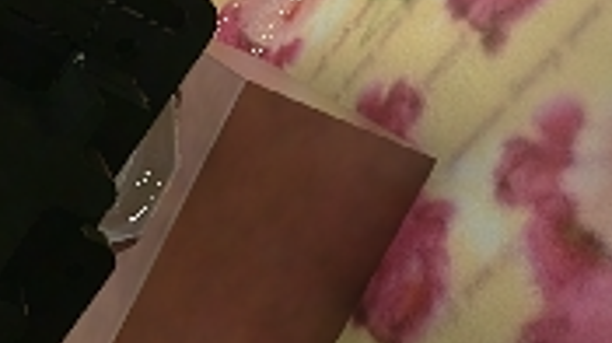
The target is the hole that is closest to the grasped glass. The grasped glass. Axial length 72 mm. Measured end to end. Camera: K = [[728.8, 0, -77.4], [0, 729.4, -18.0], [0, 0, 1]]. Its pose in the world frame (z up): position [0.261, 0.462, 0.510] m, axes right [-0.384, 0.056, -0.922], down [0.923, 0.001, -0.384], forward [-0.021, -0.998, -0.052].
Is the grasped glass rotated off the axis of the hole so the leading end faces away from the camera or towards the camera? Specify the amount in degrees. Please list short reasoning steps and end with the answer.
If it were straight, the grasped glass would be seen about 69° from end-on
It's seen about 53° from end-on
Its tail end leans 69 - 53 = 16° towards the camera, so its leading end points away from the camera
So: Away, 16 deg
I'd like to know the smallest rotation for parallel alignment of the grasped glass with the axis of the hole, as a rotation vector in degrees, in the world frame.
[16, 1, 0]
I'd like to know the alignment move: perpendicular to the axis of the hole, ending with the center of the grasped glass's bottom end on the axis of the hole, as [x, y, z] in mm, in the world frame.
[1.5, -7.9, 0.0]
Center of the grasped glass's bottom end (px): [116, 155]
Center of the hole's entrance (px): [126, 162]
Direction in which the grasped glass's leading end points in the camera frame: [0.87, 0.38, 0.33]
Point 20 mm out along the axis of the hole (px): [59, 135]
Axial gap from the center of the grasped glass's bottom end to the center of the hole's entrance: 6.4 mm
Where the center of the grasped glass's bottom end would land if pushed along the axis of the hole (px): [138, 164]
